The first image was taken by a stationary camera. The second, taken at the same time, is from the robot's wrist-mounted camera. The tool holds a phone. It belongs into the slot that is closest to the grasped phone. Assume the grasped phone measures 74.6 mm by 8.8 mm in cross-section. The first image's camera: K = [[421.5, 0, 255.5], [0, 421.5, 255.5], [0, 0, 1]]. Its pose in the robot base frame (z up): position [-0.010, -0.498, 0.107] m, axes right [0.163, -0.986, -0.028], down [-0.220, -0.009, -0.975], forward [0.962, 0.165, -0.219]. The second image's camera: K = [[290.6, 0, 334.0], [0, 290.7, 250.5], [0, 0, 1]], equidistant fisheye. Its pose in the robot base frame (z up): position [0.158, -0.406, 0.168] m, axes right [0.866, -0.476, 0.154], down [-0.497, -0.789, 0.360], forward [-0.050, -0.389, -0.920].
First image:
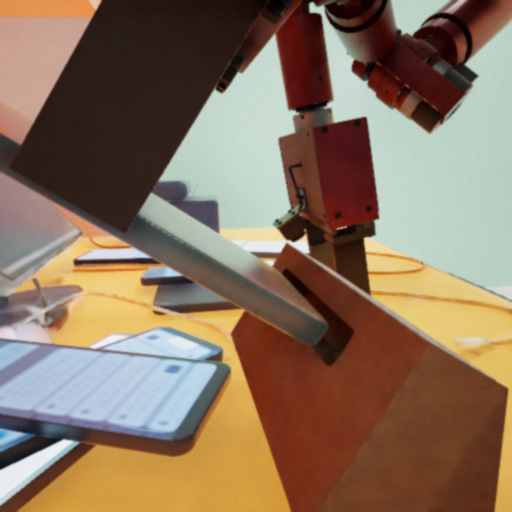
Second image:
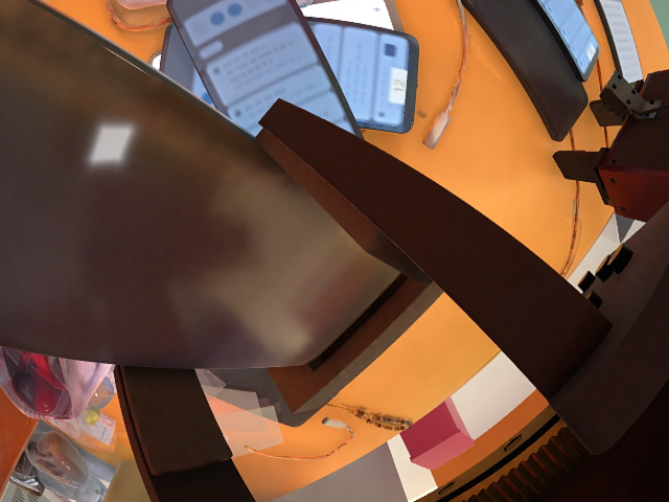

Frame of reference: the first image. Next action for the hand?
It's lined up and straight, so guide it straight in.
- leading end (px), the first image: (296, 303)
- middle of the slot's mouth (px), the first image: (302, 307)
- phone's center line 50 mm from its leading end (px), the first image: (185, 237)
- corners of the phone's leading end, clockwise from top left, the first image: (282, 272), (333, 327), (318, 349), (272, 288)
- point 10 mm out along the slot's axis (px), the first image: (281, 295)
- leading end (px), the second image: (354, 311)
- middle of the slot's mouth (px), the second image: (356, 312)
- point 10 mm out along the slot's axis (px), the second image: (346, 310)
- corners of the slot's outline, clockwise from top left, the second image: (403, 243), (423, 261), (313, 372), (300, 352)
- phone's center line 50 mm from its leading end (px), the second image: (285, 298)
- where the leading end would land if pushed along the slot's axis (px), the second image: (356, 312)
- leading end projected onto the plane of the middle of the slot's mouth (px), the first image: (302, 307)
